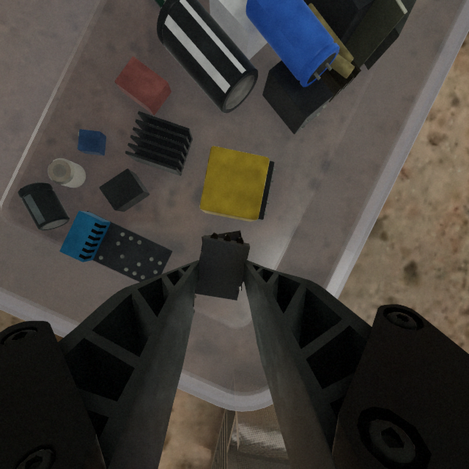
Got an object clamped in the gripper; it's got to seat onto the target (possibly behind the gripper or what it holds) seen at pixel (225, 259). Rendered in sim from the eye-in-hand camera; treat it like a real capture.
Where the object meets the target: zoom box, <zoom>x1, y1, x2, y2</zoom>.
<zoom>160, 190, 260, 290</zoom>
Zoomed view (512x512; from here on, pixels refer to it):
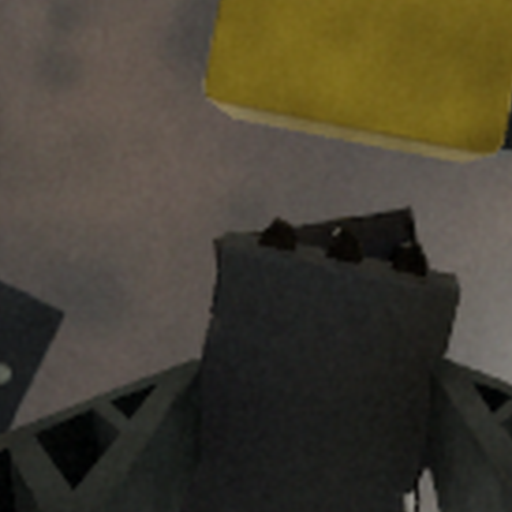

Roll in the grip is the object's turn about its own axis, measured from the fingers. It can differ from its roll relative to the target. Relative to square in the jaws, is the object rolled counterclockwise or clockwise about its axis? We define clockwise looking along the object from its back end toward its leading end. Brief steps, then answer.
Across its leading end, its midline runs from (200, 369) to (421, 408)
Square in the fingers, that would run from (198, 392) to (424, 386)
So it's rolled about 12° clockwise
So: Clockwise

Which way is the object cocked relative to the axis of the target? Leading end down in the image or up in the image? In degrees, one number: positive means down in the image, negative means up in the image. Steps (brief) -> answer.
Leading end at (312, 389)
10 mm back along its center line: (311, 442)
If it were straight, that would be at (310, 410)
The difference has a component of 32.9 px down in the image
At about 12.76 px/mm, that's 32.9 / 12.76 = 2.6 mm
Its back end leans asin(2.6 / 10) = 15° that way, so its leading end points up in the image
So: -15

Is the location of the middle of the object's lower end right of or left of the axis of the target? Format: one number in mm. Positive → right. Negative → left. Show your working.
Leading end at (312, 389), target at (333, 353)
Gap along the axis ≈ 12.0 mm
Pushed straight on, it lands at (314, 369)
Its miss has a component of 18.8 px left
Scale that way ≈ 10.36 px/mm
Offset = 18.8 / 10.36 = 1.8 mm
So: -1.8

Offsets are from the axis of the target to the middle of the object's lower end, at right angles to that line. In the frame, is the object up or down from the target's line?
It's down from the line in the frame.

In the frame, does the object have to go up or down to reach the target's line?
It has to go up in the frame.

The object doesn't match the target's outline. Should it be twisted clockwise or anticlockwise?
anticlockwise

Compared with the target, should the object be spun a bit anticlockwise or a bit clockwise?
anticlockwise

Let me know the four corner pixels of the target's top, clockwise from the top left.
(210, 237), (413, 205), (453, 467), (252, 500)

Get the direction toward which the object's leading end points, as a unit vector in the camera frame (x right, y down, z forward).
[-0.05, -0.28, 0.96]

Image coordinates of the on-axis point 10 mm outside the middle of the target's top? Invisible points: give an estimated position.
(333, 368)

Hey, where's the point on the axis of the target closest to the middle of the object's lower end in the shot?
(333, 371)
